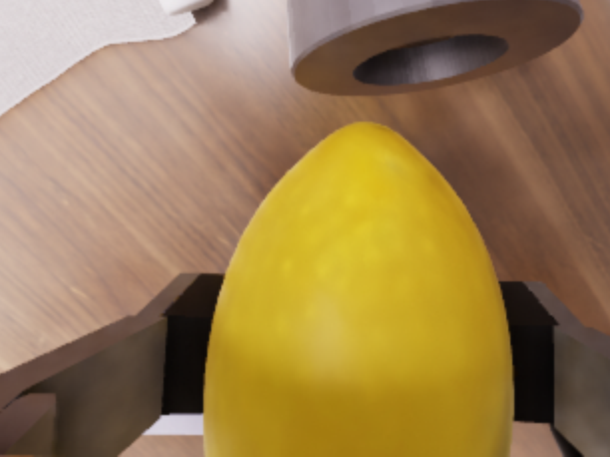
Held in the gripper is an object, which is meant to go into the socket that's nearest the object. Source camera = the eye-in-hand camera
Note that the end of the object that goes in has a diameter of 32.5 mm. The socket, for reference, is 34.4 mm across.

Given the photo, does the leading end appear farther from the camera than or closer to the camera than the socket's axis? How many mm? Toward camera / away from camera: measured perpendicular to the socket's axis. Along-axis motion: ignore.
Farther, 0.7 mm

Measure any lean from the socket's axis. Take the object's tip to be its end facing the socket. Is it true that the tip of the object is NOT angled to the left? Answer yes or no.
yes

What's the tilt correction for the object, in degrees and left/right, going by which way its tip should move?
10° left

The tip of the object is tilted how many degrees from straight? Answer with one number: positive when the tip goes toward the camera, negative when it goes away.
+11°

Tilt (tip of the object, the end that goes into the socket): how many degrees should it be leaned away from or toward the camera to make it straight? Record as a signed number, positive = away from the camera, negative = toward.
11°

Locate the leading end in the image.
(366, 121)

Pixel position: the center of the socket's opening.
(428, 65)

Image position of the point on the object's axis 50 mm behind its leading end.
(361, 356)

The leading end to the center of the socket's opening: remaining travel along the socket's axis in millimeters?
10.4 mm

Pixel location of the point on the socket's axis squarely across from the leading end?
(437, 110)

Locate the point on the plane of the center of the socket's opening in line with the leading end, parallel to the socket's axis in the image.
(359, 77)
